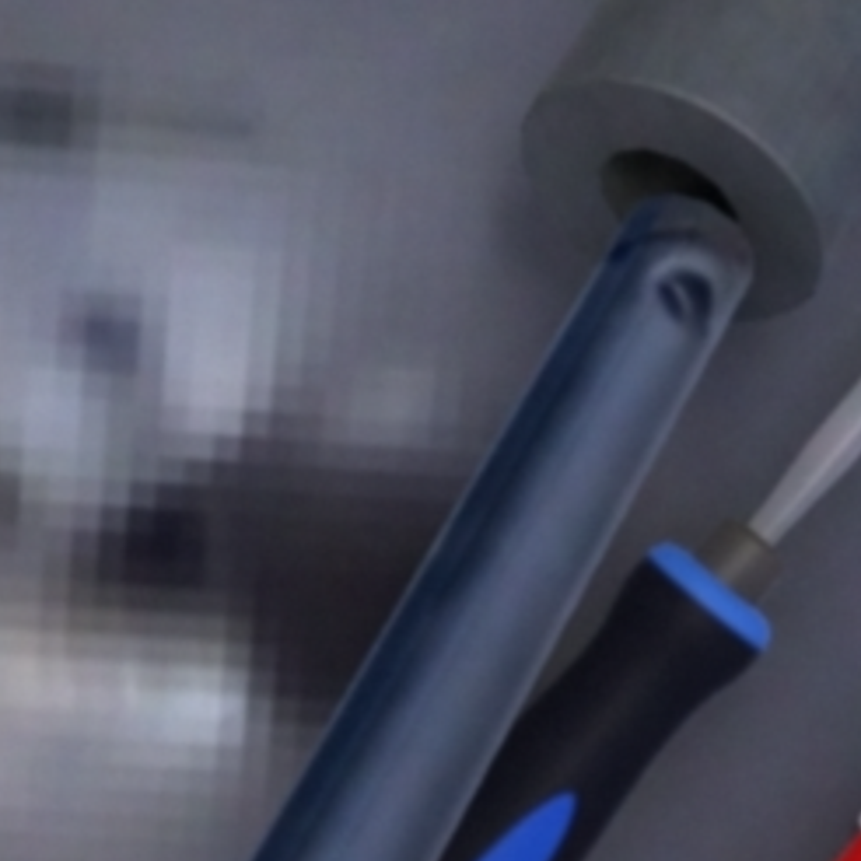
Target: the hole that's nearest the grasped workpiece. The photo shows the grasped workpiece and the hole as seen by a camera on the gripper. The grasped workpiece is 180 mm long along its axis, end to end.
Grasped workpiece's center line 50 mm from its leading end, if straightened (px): [453, 626]
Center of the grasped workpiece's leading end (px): [689, 246]
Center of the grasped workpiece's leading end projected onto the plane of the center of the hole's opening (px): [693, 239]
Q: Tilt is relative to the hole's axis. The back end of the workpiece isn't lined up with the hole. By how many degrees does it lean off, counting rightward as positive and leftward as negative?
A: +2°
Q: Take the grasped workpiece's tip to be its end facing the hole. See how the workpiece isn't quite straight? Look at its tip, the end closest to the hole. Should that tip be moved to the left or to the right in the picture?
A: Right
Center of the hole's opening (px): [668, 205]
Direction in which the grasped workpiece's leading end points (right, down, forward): [0.44, -0.72, 0.54]
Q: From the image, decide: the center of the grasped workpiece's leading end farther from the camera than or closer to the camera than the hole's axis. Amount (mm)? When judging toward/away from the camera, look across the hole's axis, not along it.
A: Farther, 2.7 mm
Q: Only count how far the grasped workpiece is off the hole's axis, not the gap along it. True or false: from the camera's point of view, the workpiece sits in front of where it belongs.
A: False
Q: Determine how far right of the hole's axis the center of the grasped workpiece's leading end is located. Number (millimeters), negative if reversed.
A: 4.0
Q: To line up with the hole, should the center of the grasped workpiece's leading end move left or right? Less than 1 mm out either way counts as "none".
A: Left
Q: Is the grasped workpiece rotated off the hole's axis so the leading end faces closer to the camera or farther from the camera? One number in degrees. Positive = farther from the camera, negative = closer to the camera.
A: 7
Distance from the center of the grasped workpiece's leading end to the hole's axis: 4.8 mm
